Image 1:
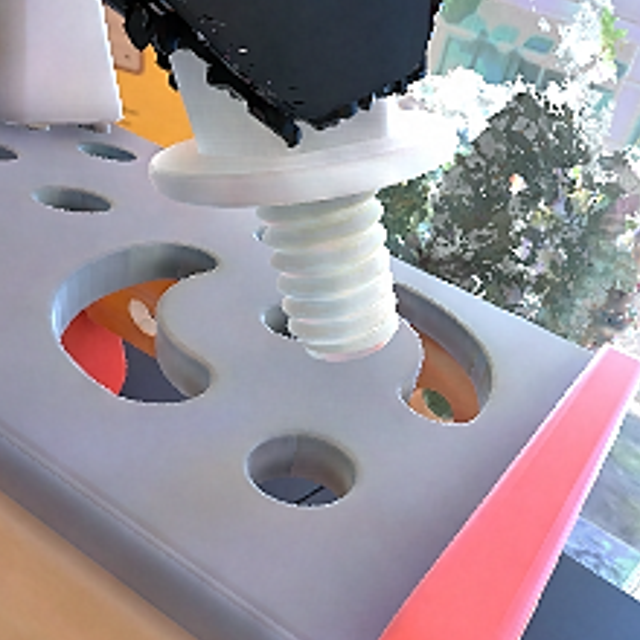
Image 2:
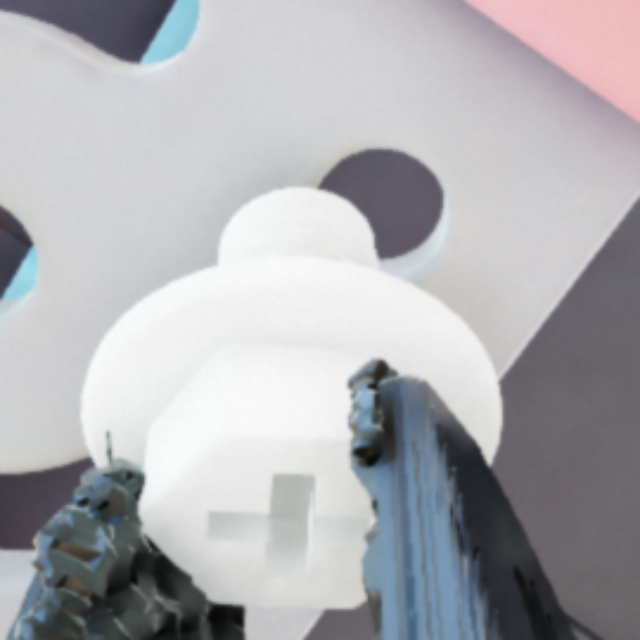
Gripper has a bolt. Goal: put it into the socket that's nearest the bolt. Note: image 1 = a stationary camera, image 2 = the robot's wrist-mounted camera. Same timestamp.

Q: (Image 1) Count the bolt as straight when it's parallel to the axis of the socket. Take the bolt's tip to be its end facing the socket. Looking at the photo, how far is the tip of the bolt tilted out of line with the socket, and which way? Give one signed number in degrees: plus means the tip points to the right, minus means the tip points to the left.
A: 22°
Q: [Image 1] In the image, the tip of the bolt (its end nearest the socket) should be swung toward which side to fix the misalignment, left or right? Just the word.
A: left
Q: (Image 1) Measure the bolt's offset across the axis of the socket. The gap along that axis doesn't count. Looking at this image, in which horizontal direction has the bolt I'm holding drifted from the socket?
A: To the right.
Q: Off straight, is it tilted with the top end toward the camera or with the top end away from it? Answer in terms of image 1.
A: Top toward
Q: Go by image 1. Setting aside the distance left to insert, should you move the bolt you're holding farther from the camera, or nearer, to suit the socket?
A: Nearer
